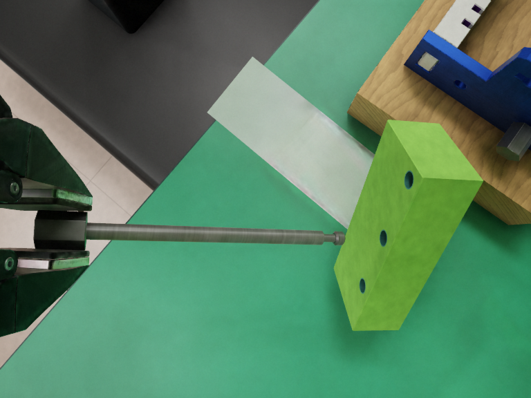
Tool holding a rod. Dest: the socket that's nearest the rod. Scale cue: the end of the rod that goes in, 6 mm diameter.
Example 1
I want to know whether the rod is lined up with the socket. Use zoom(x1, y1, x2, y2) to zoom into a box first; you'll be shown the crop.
zoom(280, 120, 450, 290)
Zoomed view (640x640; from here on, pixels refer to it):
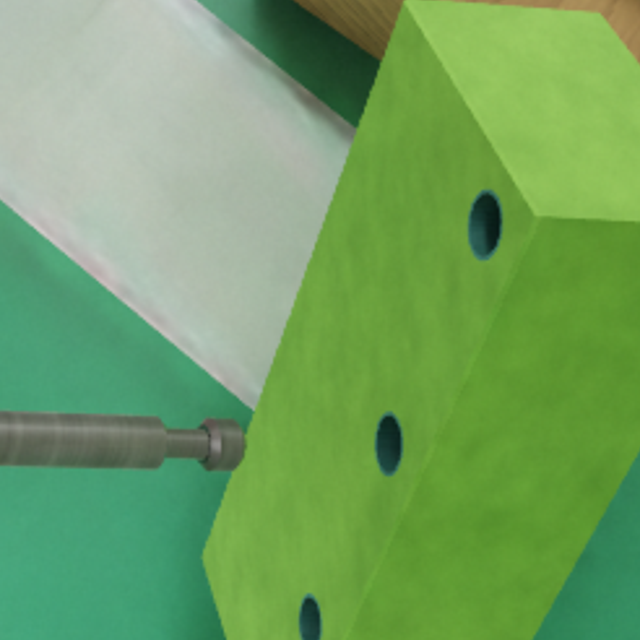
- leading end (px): (236, 445)
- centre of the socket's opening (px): (388, 444)
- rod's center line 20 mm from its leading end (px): (72, 440)
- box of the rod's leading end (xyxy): [224, 418, 249, 471]
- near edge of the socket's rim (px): (401, 444)
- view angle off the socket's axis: 65°
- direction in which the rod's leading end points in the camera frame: [0.95, 0.05, 0.32]
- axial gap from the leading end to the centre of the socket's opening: 19 mm
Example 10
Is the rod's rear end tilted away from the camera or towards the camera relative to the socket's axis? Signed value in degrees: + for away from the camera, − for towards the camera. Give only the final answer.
-8
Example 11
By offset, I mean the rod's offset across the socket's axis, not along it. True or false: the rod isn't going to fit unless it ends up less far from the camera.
False
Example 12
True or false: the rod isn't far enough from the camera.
True
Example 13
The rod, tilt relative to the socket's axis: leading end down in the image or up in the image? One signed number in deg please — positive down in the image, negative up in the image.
0
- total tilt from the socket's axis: 8°
